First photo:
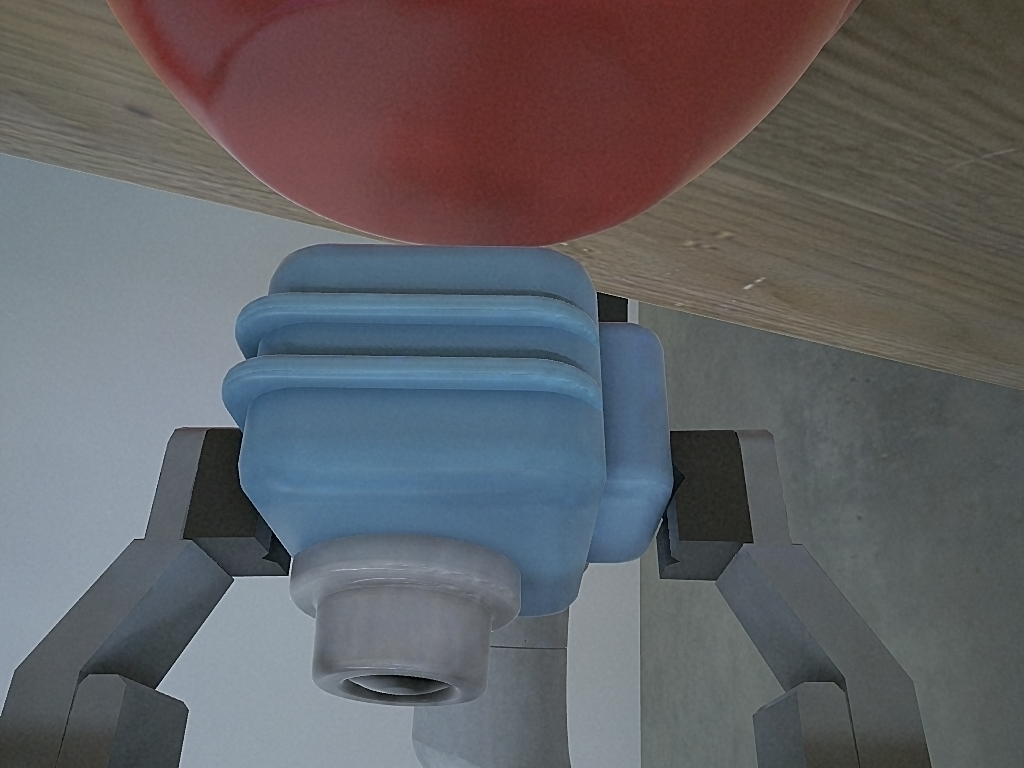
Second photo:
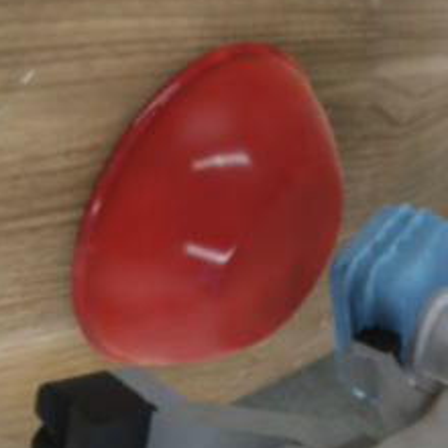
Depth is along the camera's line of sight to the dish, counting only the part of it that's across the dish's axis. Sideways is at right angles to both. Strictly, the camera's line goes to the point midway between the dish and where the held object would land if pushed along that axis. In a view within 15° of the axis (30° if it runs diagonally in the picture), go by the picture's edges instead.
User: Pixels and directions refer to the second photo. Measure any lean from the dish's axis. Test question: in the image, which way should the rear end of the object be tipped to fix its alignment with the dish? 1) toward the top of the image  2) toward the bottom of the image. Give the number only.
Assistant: 2
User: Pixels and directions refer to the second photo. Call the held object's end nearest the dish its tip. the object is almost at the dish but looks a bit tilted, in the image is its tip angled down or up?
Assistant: its tip is angled down.
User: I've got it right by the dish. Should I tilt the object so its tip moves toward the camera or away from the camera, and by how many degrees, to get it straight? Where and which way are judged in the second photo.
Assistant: Tip toward the camera, 10°
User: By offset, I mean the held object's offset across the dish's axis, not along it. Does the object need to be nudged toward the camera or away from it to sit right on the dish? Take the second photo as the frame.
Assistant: Away from it
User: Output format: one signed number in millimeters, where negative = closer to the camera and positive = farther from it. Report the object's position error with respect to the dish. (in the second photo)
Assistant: -5
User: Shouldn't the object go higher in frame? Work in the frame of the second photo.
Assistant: No
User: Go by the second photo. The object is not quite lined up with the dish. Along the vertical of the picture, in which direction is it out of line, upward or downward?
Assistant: Upward
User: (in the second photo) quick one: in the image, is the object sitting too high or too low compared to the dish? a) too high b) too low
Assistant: a
